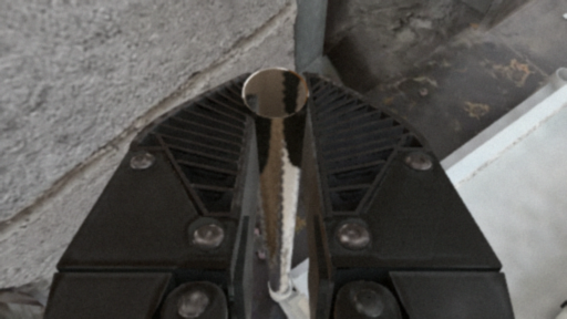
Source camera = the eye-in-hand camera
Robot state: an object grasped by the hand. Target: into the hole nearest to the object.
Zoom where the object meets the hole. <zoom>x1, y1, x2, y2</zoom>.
<zoom>210, 199, 330, 319</zoom>
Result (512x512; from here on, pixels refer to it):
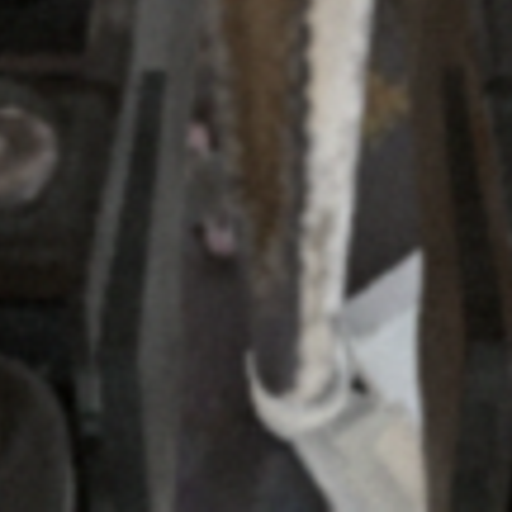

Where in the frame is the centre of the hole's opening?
(302, 358)

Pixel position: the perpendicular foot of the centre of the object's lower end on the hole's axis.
(302, 357)

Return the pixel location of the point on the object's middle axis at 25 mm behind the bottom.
(293, 331)

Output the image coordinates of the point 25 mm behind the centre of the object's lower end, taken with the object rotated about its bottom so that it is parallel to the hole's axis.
(294, 339)

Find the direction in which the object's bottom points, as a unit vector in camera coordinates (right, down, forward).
[-0.01, 0.49, 0.87]

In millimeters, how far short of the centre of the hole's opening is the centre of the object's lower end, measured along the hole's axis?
Hard to tell when looking along the axis: about 0 to 19 mm. A look from the side would help.

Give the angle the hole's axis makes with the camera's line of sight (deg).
7

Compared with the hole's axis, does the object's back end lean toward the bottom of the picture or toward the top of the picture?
up

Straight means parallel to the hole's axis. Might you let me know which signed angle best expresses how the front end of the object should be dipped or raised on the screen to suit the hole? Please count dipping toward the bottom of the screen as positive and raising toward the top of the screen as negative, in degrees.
-3°

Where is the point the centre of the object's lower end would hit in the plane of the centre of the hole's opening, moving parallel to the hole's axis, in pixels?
(293, 360)

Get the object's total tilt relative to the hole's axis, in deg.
3
